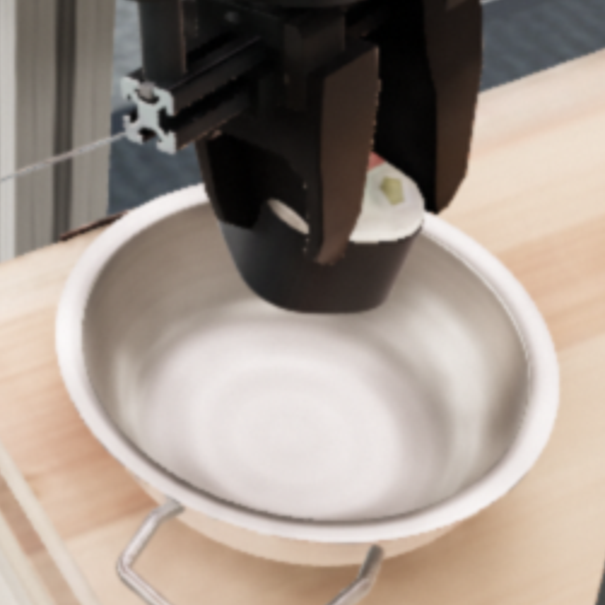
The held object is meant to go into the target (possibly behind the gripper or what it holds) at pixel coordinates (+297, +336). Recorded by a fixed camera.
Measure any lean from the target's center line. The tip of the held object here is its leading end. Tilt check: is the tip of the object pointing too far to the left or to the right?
left
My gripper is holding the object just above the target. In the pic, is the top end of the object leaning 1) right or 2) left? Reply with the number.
1
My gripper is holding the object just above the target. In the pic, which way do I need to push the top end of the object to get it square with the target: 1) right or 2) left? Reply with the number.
2
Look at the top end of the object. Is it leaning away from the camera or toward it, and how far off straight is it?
Toward the camera, 2.4 degrees
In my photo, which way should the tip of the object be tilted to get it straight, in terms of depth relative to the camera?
Toward the camera
